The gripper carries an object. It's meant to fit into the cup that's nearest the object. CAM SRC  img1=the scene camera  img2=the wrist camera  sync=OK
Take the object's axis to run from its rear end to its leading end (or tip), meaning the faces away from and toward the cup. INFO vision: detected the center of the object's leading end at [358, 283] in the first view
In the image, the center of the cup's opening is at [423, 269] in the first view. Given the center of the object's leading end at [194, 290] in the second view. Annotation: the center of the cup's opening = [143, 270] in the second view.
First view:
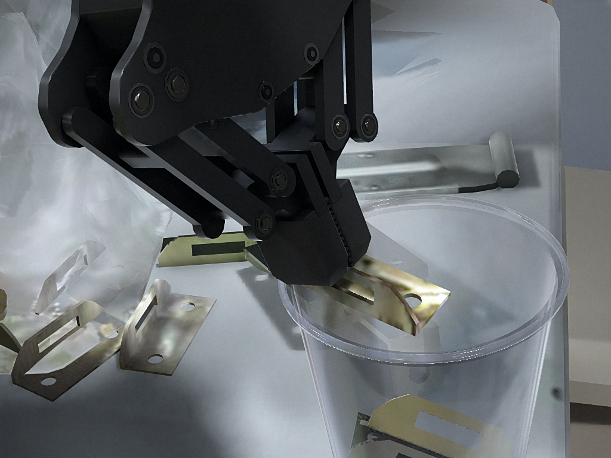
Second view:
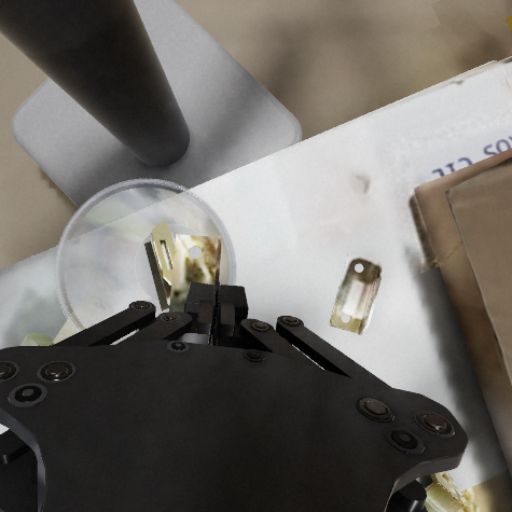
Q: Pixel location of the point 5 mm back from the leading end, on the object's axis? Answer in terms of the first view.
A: [359, 267]
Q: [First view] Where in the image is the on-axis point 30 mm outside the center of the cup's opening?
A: [419, 163]
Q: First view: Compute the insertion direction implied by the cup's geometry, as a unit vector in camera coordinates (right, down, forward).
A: [0.07, 0.84, 0.54]
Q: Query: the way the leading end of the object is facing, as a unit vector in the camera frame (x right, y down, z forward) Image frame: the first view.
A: [-0.02, 0.75, 0.66]
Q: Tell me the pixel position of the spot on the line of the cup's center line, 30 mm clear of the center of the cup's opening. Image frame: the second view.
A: [121, 275]
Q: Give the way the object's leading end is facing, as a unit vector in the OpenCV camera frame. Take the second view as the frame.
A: [0.00, 0.18, 0.98]
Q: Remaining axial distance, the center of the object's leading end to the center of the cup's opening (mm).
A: 6.9 mm
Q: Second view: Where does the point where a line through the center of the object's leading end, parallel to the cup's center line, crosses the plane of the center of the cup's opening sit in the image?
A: [196, 289]
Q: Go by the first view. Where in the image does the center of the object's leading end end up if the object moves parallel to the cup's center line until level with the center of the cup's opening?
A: [360, 307]
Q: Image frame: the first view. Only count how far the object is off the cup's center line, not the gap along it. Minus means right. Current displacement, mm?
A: 15.5 mm
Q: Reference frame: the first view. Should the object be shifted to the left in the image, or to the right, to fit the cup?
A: It should be shifted to the right.
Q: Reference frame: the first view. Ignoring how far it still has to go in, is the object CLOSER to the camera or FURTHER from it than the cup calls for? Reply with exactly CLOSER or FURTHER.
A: CLOSER
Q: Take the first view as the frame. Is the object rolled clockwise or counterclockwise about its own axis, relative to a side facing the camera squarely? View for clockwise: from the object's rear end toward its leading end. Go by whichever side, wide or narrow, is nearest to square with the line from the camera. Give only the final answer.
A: clockwise
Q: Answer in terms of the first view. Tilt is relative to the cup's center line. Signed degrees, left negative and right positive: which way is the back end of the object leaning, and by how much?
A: +5°
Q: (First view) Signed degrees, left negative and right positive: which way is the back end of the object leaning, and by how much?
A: +5°
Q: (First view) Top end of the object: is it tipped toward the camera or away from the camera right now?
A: toward
